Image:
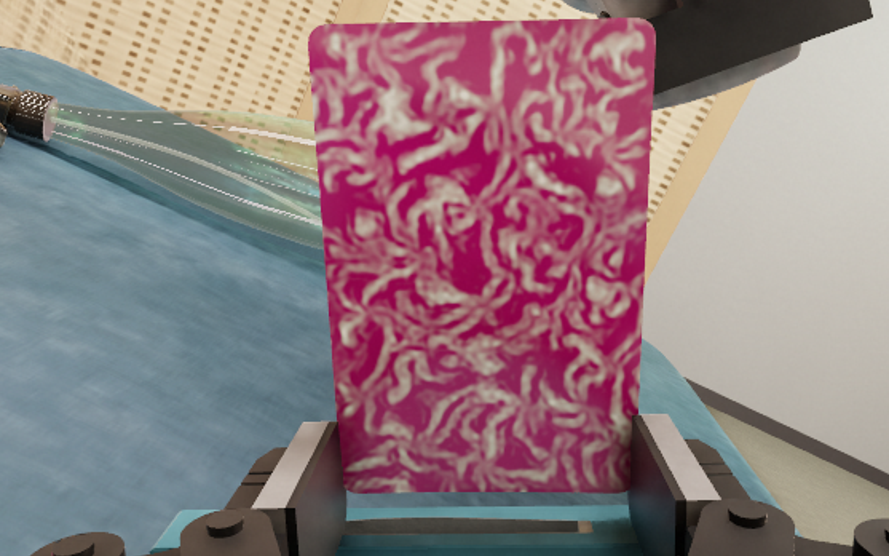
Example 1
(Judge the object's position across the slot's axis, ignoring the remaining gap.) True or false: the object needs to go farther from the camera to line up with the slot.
False

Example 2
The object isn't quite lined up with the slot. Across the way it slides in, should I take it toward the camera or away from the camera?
toward

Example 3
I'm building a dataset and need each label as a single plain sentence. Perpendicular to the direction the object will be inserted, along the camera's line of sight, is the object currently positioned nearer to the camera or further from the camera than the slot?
It is positioned further from the camera.

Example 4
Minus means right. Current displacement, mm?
-13.5 mm

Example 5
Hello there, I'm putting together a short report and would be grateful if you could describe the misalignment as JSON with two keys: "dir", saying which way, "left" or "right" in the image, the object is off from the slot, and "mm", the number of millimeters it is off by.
{"dir": "right", "mm": 13.5}

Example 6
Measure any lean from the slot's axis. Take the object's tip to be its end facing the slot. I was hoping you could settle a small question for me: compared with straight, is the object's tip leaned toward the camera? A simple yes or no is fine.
No

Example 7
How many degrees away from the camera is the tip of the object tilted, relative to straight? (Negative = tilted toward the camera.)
5°

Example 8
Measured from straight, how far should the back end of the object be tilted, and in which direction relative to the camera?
5°, away from the camera
